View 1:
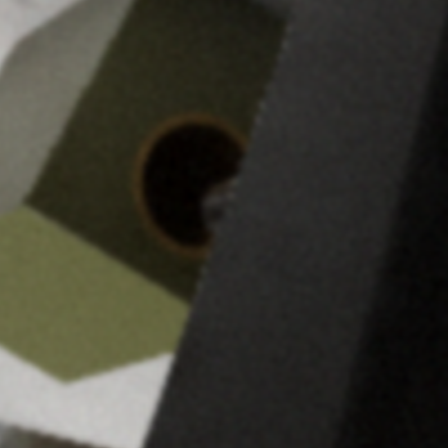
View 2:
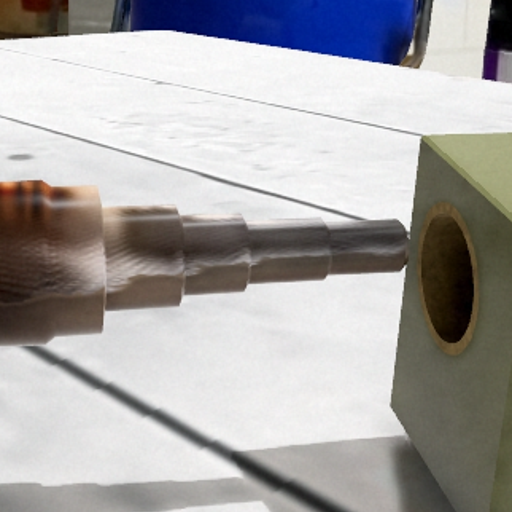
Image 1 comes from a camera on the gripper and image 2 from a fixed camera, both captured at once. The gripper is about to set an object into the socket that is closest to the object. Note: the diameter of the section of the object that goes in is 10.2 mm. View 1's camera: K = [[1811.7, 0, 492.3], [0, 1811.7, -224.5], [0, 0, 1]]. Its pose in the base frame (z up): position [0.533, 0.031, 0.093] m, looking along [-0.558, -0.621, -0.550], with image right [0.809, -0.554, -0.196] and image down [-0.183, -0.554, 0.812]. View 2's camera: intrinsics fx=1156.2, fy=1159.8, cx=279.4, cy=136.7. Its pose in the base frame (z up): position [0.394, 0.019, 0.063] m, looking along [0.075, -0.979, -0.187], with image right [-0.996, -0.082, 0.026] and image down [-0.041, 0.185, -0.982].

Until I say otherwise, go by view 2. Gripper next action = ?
Swing the object's rear end 3.5 deg toward the viewer, pivoting on its leading end. Shift the object 3.8 mm toward the bottom of the picture. Then push it straight in.
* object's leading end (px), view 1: [221, 211]
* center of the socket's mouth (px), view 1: [199, 185]
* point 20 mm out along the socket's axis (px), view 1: [286, 147]
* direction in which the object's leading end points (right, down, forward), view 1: [-0.62, 0.34, 0.71]
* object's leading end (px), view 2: [403, 245]
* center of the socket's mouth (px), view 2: [446, 277]
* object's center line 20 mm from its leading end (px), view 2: [220, 253]
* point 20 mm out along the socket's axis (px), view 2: [268, 288]
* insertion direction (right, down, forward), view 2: [0.96, -0.02, 0.27]
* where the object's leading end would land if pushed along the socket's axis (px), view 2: [442, 243]
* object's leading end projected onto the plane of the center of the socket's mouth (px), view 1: [202, 219]
